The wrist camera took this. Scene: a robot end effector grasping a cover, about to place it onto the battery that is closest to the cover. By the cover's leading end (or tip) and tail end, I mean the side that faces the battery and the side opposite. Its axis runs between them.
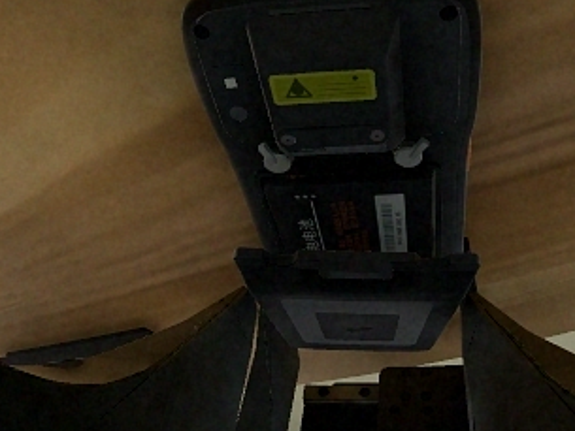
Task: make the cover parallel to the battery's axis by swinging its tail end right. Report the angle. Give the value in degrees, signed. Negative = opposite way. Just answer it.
-1
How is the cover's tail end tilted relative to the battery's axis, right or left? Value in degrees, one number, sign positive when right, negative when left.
1
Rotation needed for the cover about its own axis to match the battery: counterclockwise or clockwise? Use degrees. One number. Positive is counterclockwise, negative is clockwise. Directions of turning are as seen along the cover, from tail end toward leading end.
6
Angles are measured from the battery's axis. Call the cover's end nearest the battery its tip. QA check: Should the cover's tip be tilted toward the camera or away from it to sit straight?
The tip should be tilted 14° away from the camera.
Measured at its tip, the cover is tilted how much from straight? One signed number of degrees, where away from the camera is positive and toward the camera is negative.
-14°
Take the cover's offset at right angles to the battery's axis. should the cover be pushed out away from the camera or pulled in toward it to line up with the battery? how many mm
pushed out away from the camera, 2.2 mm
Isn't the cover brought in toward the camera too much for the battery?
Yes
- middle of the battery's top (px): x=358, y=256
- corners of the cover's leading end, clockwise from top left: x=230, y=245, x=483, y=252, x=437, y=332, x=284, y=328
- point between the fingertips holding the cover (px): x=357, y=286
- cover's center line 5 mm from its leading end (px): x=358, y=316
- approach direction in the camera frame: [0.00, -0.74, 0.68]
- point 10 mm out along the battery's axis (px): x=357, y=282
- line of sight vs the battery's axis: 56°
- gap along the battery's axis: 18.4 mm
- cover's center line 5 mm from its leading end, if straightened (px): x=358, y=315
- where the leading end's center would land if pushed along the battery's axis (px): x=361, y=252
